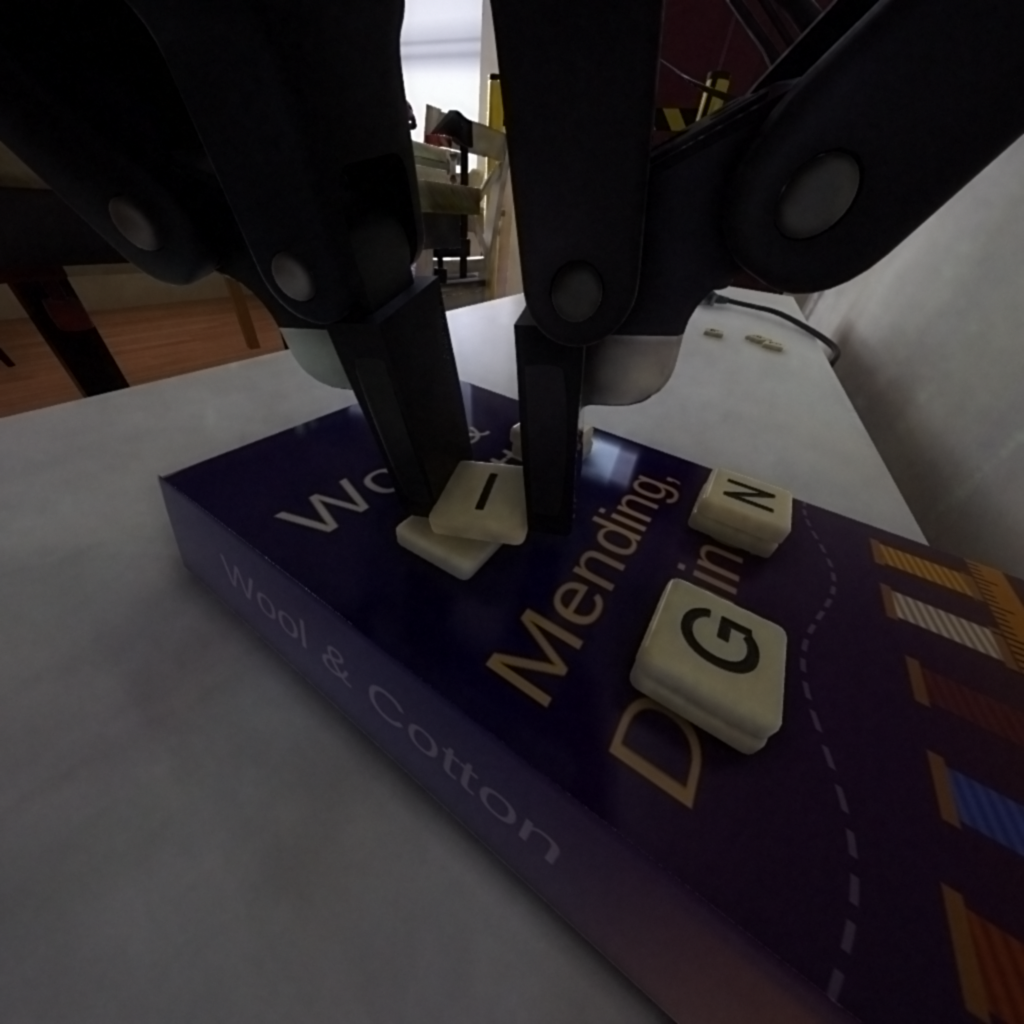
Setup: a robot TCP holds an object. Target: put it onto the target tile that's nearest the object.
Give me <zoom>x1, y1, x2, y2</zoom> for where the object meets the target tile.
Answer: <zoom>350, 370, 610, 630</zoom>
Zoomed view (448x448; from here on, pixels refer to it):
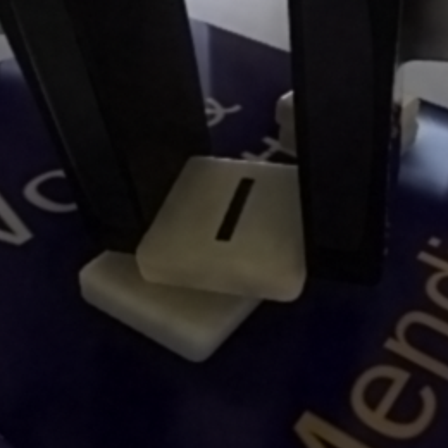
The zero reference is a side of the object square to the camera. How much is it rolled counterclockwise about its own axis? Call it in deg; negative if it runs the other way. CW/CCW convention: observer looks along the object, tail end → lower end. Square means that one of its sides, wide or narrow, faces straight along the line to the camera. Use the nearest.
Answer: -22
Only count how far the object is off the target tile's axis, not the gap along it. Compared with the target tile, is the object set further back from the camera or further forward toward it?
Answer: Further back
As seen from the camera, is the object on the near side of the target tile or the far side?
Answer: far
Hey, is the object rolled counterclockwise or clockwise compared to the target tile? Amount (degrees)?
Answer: 18 deg counterclockwise
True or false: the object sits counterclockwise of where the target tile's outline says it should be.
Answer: True.
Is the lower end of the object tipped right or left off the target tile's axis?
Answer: right
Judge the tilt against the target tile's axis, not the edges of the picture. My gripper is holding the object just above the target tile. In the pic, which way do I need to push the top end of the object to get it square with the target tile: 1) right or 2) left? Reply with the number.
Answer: 1
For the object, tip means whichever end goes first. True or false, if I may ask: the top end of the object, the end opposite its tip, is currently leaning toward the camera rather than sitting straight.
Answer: True
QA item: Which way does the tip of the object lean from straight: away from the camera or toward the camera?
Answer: The tip leans 5° away from the camera.
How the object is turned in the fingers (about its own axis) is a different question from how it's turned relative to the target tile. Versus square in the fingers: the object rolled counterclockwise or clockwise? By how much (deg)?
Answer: 1 deg counterclockwise
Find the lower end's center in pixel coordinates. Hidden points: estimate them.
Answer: [239, 234]
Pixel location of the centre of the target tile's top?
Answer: [185, 261]
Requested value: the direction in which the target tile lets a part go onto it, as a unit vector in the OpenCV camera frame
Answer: [-0.09, 0.77, 0.63]
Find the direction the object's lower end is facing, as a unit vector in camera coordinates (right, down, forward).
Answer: [0.06, 0.70, 0.71]
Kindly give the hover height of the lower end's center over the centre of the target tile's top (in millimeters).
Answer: 4.0
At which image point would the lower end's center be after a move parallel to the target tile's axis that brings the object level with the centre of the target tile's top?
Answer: [237, 258]
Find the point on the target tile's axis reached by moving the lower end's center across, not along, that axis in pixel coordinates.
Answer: [185, 236]
